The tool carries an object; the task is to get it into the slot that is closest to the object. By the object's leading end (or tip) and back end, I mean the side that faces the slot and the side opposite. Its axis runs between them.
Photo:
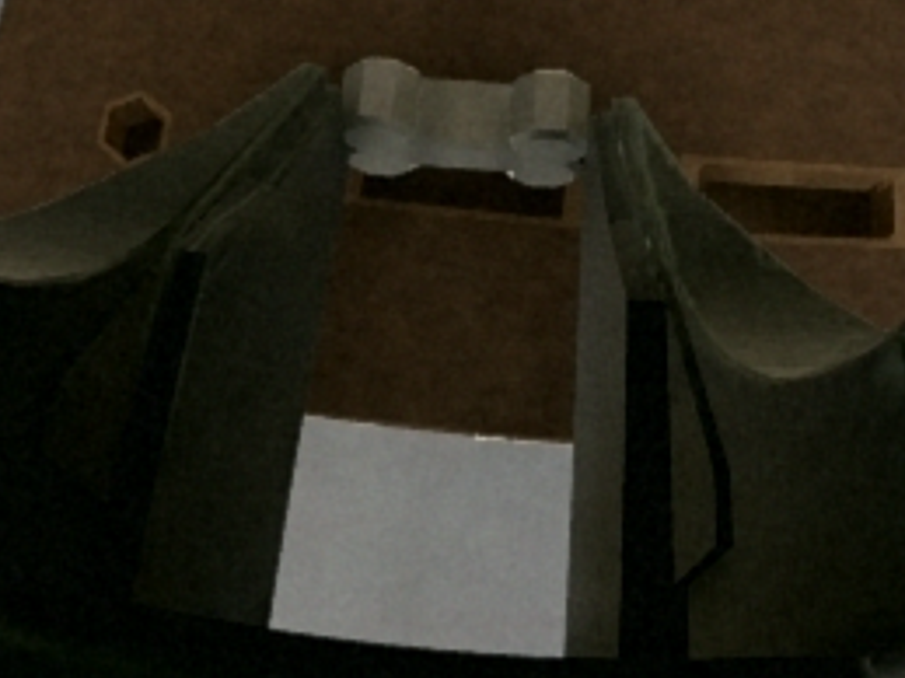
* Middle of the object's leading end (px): (464, 151)
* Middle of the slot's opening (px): (463, 174)
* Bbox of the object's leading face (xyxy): [356, 111, 569, 190]
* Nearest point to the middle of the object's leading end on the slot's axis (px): (465, 148)
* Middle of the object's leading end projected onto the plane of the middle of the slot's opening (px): (462, 177)
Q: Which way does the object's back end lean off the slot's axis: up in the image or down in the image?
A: Up
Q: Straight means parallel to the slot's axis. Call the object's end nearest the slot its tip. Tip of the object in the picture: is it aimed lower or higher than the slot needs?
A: lower
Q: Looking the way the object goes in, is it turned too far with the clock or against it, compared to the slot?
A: Against it
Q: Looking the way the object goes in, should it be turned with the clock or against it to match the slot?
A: With it
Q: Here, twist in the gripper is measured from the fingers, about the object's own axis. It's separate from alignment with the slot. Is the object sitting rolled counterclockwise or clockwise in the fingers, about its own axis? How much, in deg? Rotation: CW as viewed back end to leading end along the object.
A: 1° counterclockwise
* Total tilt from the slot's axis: 9°
